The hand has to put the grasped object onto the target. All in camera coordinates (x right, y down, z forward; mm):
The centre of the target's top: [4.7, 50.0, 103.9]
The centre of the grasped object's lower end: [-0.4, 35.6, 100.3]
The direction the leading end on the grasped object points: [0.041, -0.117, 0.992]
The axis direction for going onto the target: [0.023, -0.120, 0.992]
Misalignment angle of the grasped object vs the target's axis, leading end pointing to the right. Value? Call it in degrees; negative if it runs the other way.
1.0
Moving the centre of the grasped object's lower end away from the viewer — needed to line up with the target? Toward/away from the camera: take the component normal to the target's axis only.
yes
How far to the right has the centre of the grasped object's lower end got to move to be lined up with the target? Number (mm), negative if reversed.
5
